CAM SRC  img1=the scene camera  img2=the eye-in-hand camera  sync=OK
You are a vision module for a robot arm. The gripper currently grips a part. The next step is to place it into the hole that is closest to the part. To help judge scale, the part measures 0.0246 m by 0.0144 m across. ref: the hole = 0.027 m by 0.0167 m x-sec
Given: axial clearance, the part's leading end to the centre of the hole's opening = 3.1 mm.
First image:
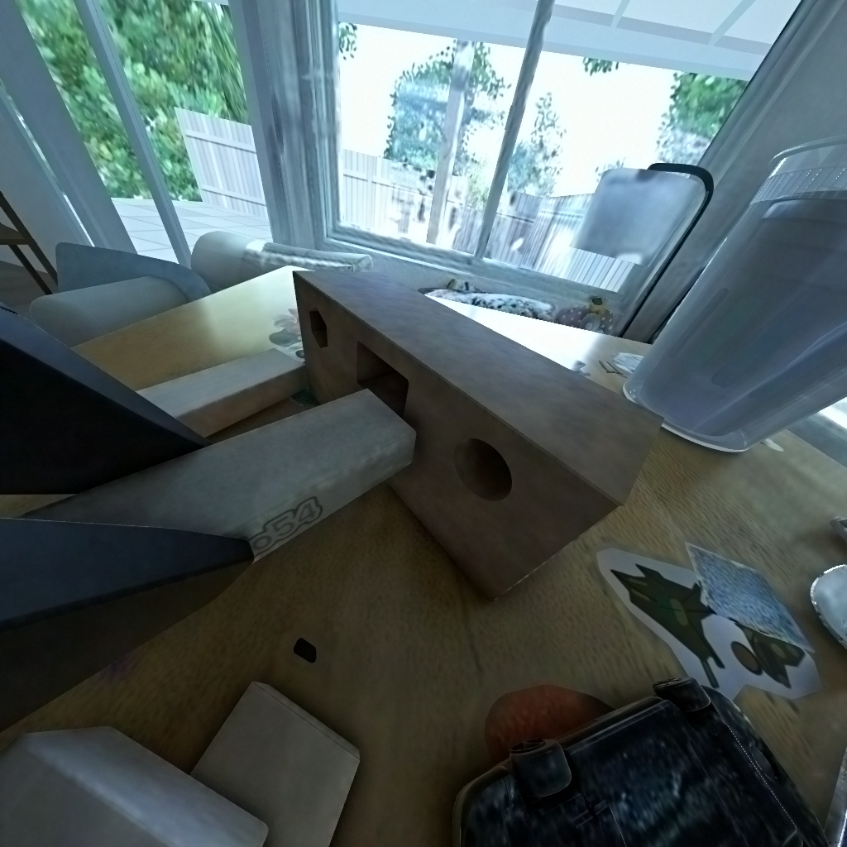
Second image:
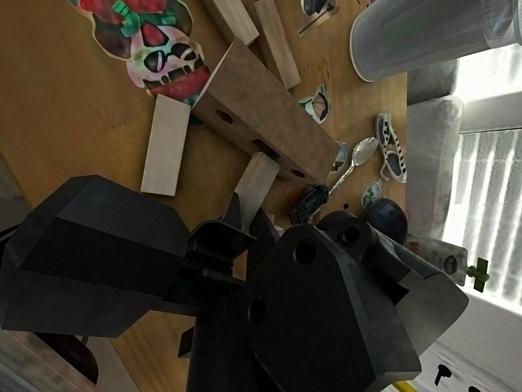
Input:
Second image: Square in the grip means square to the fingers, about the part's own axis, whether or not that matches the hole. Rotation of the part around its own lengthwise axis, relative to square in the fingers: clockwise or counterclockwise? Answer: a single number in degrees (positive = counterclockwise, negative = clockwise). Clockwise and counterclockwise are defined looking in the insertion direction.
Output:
0
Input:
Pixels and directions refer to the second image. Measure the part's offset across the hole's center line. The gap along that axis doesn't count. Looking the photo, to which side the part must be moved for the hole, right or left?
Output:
Left
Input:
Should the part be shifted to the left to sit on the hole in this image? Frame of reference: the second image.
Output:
Yes
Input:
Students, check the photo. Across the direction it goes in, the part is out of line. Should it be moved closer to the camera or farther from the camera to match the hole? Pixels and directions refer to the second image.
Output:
Closer
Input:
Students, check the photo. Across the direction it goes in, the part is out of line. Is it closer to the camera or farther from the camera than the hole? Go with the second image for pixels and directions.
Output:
Farther
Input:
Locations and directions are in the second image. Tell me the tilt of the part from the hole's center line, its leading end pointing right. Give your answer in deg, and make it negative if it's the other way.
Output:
1
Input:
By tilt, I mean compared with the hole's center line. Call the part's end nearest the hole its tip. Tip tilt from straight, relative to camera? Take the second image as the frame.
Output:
3° toward the camera.
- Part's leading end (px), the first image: (389, 425)
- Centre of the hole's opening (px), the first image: (379, 381)
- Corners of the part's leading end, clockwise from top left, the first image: (366, 386), (417, 431), (412, 464), (367, 419)
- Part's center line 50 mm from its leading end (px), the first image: (190, 522)
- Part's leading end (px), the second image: (268, 159)
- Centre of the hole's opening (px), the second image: (265, 149)
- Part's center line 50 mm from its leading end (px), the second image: (242, 207)
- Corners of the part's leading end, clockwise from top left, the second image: (254, 152), (261, 151), (281, 166), (273, 165)
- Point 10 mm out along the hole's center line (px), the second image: (260, 159)
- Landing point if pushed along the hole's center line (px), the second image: (269, 156)
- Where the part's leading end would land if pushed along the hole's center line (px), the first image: (397, 421)
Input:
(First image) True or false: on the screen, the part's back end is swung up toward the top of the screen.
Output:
False
